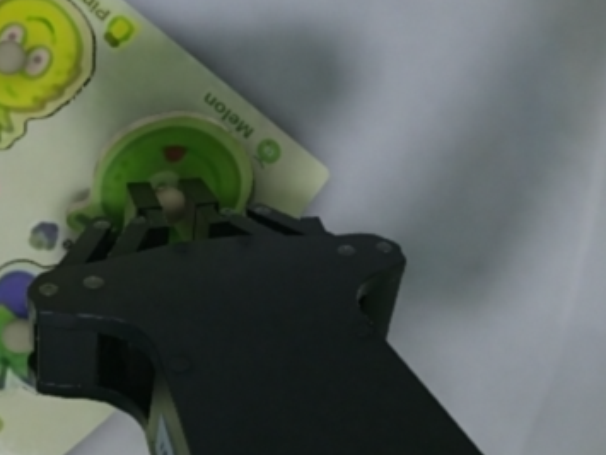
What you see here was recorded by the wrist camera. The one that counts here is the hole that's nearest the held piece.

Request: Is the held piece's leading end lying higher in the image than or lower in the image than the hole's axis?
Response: Higher

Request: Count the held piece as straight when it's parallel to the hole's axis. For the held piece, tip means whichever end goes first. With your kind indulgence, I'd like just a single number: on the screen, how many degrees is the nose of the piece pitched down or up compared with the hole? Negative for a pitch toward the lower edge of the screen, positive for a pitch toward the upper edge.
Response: +32°

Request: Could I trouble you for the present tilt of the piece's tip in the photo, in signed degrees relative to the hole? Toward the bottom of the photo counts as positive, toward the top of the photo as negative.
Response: -32°

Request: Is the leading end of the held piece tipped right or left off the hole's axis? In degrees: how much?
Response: 9° left

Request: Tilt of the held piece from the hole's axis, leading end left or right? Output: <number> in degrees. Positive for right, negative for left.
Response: -9

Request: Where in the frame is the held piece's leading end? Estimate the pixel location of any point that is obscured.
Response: (158, 198)

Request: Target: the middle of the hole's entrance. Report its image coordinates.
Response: (168, 200)

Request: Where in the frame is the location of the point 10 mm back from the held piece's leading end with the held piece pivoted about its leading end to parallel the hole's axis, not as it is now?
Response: (159, 199)

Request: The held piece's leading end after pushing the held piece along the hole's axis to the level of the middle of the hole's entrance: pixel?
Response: (156, 195)
